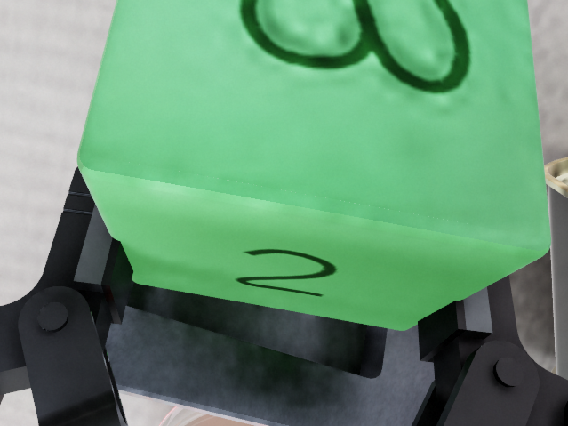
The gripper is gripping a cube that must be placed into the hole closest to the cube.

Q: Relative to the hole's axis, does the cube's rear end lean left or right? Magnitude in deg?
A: 0°
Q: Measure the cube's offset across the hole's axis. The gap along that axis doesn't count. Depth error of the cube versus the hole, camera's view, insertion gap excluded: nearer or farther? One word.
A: farther
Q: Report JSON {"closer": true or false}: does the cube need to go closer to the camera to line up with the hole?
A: {"closer": true}
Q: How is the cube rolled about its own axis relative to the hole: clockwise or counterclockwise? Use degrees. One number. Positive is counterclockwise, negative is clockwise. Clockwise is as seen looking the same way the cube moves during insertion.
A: 6
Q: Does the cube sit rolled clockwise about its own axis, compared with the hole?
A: no
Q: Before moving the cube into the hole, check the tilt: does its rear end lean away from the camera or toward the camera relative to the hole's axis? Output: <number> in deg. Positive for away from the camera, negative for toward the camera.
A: 1
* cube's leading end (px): (282, 177)
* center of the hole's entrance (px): (273, 210)
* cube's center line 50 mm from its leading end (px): (311, 74)
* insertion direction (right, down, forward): [-0.08, 0.39, 0.92]
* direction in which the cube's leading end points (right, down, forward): [-0.09, 0.40, 0.91]
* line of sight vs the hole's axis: 20°
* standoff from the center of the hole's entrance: 13.3 mm
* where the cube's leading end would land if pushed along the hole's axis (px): (276, 194)
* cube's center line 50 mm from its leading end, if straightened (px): (310, 77)
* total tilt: 1°
